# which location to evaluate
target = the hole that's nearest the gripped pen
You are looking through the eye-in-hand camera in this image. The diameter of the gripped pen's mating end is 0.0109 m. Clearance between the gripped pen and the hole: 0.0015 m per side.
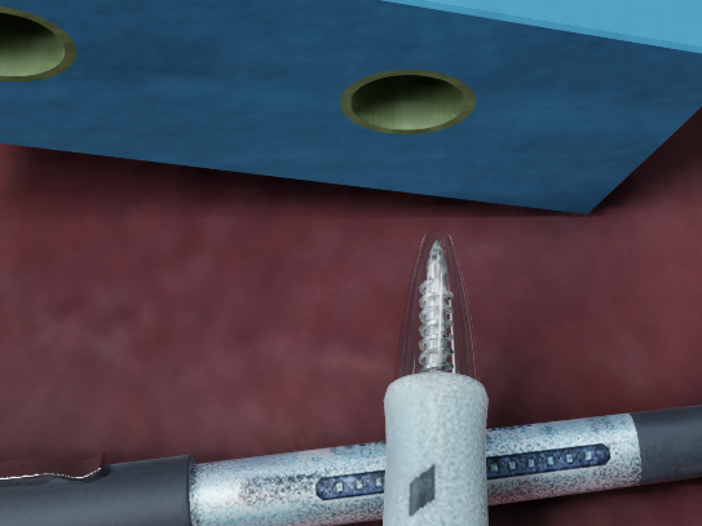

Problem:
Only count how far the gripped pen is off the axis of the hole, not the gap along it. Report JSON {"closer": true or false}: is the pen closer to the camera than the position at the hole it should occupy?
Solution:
{"closer": true}
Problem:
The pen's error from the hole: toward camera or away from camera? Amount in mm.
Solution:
Toward camera, 6 mm.
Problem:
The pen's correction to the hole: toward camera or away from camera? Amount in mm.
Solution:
Away from camera, 6 mm.
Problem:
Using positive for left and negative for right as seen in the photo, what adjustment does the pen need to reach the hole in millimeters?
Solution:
+3 mm
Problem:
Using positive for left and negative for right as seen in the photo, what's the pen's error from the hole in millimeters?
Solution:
-3 mm
